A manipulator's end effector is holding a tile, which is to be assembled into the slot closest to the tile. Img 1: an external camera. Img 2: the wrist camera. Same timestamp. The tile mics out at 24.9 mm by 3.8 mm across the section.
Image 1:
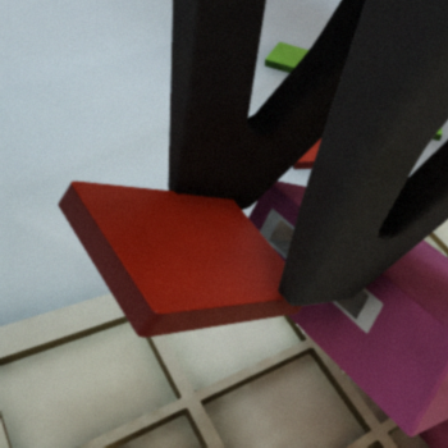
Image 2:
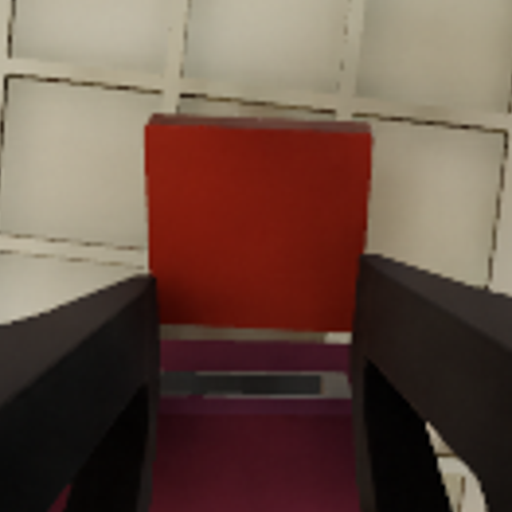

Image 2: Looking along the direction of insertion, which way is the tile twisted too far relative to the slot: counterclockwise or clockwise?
clockwise

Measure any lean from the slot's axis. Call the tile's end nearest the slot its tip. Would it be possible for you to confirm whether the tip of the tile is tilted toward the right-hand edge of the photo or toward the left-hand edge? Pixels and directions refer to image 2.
It is tilted toward the right-hand edge.

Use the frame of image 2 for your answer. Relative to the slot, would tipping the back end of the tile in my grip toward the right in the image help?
Yes

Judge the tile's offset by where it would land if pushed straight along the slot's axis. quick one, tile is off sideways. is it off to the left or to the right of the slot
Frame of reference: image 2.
to the right

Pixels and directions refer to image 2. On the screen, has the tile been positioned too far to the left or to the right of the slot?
It has been positioned too far to the right.

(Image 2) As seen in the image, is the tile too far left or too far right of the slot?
Too far right

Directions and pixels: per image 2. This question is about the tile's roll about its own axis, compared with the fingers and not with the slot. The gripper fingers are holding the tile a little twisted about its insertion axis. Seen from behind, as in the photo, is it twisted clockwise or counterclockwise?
Clockwise

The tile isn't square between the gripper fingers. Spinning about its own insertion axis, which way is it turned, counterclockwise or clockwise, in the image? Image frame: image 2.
clockwise
